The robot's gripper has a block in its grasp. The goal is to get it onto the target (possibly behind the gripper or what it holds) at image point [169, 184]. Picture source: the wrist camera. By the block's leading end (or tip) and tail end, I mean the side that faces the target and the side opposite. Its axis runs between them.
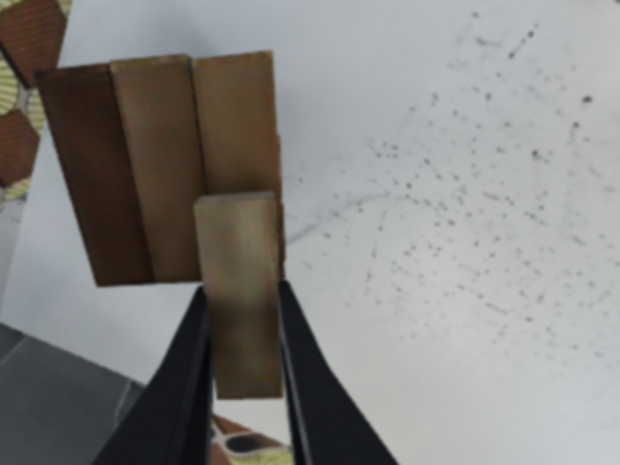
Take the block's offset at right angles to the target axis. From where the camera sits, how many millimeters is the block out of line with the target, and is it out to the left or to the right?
34 mm, to the right
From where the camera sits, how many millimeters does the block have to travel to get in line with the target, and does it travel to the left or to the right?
34 mm, to the left
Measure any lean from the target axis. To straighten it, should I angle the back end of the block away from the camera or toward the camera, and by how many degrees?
Away from the camera, 4 degrees
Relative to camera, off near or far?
Far
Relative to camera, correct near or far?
Near
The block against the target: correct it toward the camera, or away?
toward the camera
